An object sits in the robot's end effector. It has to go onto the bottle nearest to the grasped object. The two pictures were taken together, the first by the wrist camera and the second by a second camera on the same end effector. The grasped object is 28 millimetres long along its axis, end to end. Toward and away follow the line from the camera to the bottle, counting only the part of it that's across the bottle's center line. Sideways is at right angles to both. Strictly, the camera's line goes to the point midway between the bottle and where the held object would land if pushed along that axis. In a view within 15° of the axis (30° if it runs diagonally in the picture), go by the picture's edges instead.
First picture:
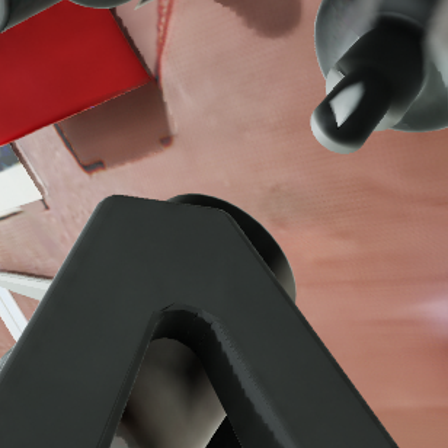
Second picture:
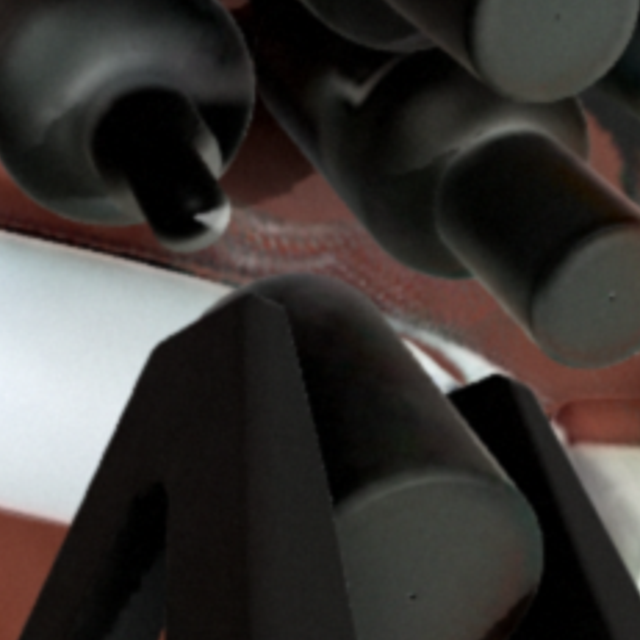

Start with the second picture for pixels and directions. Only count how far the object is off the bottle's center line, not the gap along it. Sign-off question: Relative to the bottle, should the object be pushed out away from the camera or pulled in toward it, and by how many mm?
Out away from the camera, 2.3 mm

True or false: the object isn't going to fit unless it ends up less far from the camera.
False

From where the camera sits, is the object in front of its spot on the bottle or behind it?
in front
